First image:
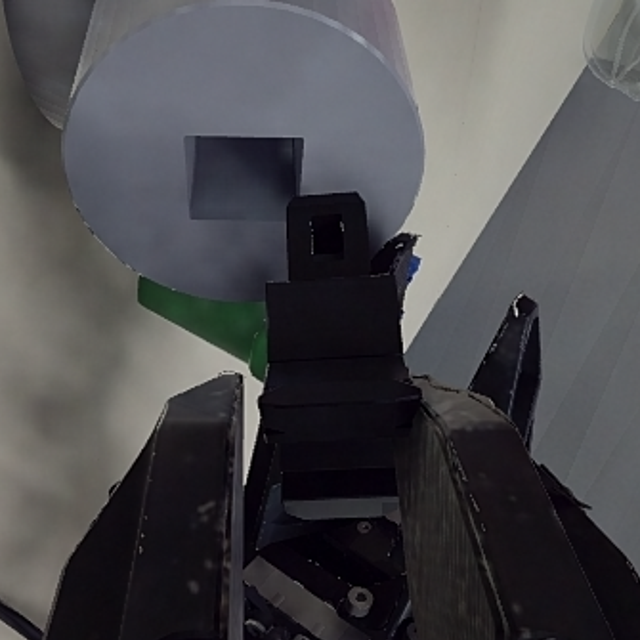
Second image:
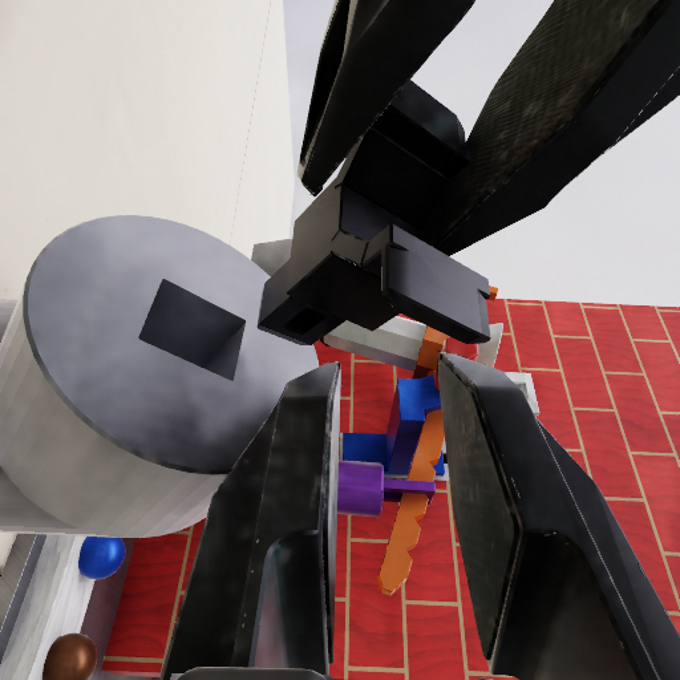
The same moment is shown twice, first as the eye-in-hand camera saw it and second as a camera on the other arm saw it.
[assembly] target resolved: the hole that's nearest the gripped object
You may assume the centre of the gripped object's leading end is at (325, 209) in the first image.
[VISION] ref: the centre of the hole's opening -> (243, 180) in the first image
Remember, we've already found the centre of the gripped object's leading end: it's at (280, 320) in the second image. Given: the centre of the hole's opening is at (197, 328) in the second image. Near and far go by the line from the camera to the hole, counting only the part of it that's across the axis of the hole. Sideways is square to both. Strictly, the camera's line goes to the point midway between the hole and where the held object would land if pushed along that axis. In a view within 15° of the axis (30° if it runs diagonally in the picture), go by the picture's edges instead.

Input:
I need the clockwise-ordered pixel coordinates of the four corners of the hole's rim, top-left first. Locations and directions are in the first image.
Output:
(183, 135), (304, 137), (297, 221), (189, 219)
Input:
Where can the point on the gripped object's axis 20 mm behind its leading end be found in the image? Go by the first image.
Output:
(331, 318)
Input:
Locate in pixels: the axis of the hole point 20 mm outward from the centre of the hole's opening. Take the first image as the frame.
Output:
(242, 263)
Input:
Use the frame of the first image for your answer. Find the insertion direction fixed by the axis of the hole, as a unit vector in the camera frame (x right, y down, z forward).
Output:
[-0.01, -0.79, 0.61]
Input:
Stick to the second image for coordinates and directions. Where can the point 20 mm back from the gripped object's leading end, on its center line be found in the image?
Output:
(339, 271)
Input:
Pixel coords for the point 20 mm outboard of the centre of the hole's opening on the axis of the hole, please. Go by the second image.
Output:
(247, 264)
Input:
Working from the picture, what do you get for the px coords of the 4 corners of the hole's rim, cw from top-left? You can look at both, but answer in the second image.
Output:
(162, 278), (246, 320), (233, 381), (137, 338)
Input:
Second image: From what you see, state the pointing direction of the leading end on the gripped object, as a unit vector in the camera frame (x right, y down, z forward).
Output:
[-0.59, 0.40, 0.70]
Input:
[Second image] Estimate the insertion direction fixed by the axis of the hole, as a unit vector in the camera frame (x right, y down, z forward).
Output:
[-0.60, 0.55, 0.58]
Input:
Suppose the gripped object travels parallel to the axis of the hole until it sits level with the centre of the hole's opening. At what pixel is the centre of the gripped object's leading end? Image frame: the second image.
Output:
(255, 347)
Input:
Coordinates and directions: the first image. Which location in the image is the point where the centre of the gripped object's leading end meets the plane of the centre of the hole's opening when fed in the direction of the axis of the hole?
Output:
(322, 169)
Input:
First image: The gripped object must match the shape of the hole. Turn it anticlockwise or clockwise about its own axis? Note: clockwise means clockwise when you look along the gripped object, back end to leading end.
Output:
clockwise
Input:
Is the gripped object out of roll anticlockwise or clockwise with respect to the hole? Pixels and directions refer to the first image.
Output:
anticlockwise
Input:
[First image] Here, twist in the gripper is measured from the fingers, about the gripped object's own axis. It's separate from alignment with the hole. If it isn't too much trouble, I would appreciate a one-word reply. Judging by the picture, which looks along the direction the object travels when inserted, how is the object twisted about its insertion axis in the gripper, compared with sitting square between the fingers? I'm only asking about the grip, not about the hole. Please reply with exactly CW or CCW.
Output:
CCW
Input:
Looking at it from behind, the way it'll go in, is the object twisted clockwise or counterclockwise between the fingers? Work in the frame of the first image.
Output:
counterclockwise
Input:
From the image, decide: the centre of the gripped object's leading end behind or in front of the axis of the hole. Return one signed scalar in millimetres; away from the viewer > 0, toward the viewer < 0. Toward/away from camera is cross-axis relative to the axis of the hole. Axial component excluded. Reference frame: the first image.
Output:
-1.5
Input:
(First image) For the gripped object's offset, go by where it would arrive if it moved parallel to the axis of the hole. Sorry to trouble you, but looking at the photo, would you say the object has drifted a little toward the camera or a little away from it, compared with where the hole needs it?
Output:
toward
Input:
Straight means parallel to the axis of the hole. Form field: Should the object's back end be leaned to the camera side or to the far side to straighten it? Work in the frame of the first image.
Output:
The back end should be leaned 11° to the camera side.
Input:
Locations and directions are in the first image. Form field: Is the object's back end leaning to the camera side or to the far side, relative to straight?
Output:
The back end leans 11° to the far side.
